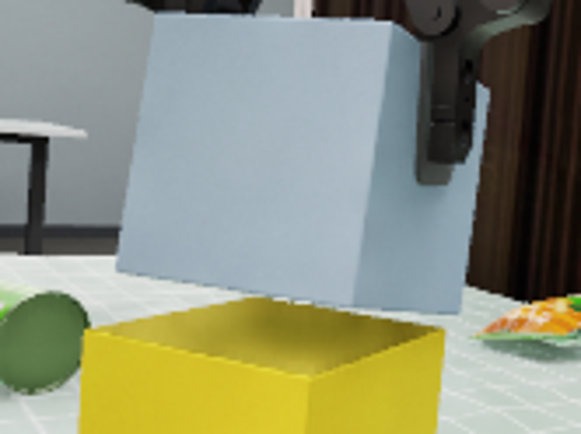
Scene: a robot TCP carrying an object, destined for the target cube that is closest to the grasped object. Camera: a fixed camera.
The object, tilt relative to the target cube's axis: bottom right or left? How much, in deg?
4° left
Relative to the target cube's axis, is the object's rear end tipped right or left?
right
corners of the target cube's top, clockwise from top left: [81, 326], [256, 292], [449, 327], [312, 376]
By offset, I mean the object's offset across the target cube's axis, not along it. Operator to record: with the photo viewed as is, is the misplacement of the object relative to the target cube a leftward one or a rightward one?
Rightward
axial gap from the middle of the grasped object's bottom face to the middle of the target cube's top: 9 mm
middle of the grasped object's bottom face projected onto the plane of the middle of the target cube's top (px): [298, 329]
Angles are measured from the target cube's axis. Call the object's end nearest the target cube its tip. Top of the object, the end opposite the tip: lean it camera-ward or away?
Camera-ward
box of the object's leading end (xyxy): [108, 276, 462, 316]
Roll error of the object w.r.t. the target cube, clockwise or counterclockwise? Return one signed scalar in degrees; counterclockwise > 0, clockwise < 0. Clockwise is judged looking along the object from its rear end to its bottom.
3
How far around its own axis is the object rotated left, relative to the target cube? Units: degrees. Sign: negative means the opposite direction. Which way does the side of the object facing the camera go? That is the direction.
-3
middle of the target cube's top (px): [279, 327]
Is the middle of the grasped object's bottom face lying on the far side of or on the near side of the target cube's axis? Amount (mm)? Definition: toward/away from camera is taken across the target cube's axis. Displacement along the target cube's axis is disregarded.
Unclear from this view: somewhere between 12 mm to the near side and 6 mm to the far side. I'd look again from closer, or from another side.
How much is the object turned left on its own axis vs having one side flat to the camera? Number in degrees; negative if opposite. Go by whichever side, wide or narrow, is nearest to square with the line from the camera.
31
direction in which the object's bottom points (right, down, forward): [-0.12, 0.99, -0.10]
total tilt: 10°
